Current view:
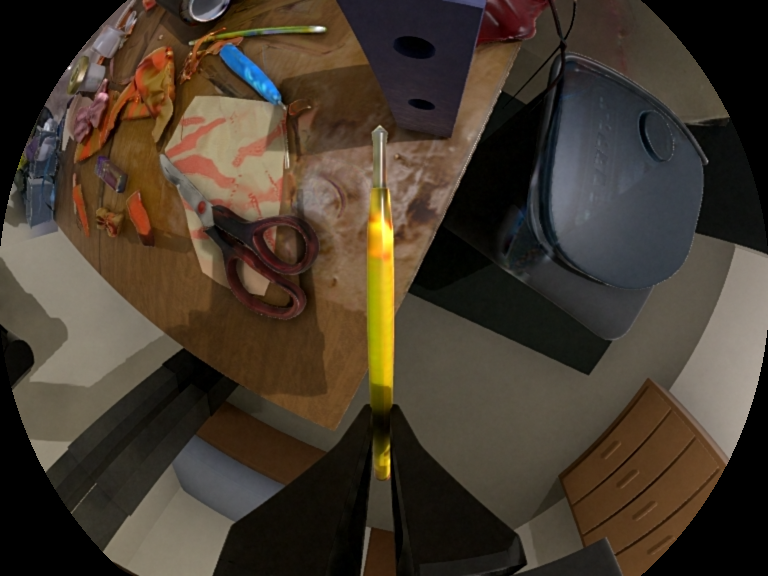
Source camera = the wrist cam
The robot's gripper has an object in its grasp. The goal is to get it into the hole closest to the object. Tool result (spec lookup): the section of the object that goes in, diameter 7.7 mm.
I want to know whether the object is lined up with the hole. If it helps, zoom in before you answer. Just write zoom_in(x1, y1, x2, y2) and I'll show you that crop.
zoom_in(280, 10, 540, 270)
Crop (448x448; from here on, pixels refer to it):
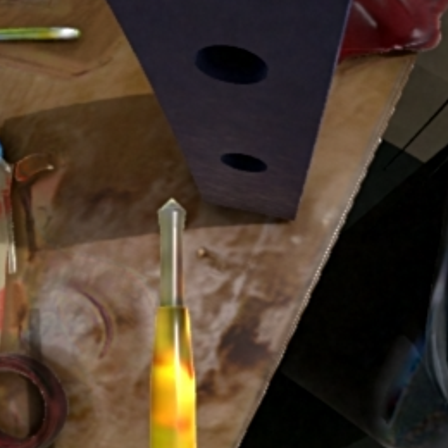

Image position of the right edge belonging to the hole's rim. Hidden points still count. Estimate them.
(268, 75)

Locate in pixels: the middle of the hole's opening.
(231, 65)

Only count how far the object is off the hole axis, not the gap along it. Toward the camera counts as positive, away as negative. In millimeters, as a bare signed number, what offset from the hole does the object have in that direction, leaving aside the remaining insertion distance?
-3.7

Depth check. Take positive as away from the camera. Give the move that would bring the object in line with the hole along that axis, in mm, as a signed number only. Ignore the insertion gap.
-3.7

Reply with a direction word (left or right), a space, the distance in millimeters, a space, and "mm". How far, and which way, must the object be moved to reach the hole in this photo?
right 4.1 mm

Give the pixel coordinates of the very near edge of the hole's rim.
(237, 47)

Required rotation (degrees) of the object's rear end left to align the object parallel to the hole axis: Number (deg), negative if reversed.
12.1

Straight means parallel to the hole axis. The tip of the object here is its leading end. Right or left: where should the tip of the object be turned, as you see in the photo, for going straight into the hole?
right

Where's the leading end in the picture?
(171, 198)

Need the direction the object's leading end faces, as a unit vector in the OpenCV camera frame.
[0.00, -0.94, -0.34]

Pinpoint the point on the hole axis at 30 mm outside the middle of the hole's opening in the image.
(193, 220)

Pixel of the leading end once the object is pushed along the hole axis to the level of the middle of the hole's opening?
(204, 70)

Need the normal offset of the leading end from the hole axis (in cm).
0.55 cm
